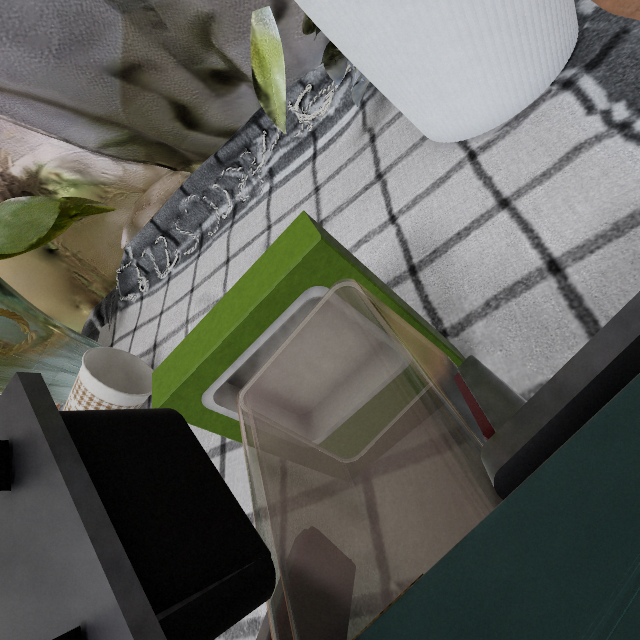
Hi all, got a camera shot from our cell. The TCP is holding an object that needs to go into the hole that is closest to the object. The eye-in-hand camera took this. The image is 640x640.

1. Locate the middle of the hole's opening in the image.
[313, 378]

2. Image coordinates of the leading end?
[347, 381]

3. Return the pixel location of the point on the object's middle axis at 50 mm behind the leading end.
[404, 493]

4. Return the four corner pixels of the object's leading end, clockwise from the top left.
[344, 270], [455, 361], [350, 466], [228, 402]

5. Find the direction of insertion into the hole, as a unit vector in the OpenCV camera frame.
[-0.30, -0.58, 0.76]

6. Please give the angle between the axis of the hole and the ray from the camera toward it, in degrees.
47°

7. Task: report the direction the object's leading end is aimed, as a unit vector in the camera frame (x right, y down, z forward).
[-0.23, -0.44, 0.87]

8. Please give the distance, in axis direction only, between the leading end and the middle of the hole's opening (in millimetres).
18 mm

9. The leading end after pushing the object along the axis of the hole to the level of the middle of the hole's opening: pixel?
[331, 348]

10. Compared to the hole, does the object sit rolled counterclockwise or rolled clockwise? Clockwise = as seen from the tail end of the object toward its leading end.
counterclockwise

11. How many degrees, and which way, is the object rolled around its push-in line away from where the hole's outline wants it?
2° counterclockwise.

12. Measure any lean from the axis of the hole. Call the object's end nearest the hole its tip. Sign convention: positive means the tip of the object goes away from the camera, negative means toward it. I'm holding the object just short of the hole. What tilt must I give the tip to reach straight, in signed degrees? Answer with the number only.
-11

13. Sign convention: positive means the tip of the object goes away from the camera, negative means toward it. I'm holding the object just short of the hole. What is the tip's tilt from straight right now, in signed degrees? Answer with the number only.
11

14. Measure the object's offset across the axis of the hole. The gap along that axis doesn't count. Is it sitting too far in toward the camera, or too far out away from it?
Too far in toward the camera
